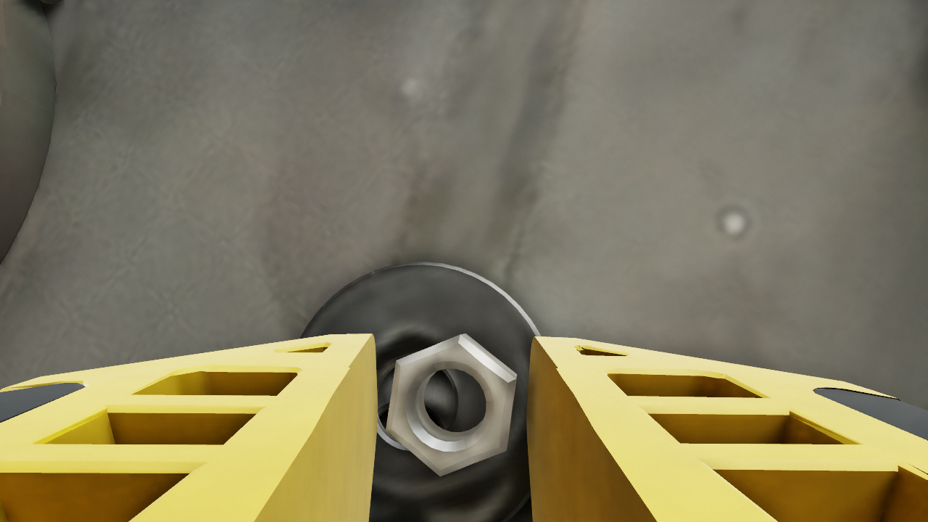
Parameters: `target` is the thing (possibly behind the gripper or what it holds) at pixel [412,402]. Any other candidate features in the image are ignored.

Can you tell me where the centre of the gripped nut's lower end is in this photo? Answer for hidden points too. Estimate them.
[456, 398]
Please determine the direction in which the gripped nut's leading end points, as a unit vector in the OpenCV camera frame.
[0.11, 0.09, 0.99]
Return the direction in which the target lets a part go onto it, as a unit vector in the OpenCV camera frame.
[0.21, 0.19, 0.96]
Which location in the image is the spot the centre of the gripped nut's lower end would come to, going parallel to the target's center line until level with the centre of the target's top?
[469, 397]
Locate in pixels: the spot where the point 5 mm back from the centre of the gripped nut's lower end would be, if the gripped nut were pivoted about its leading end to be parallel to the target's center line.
[448, 399]
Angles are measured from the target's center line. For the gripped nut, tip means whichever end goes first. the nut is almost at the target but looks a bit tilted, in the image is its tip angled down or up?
its tip is angled up.
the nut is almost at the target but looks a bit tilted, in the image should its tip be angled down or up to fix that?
its tip should be angled down.
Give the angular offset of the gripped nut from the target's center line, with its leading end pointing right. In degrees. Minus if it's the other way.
-6
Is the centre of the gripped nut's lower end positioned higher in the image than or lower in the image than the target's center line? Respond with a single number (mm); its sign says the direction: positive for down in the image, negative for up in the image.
-0.8
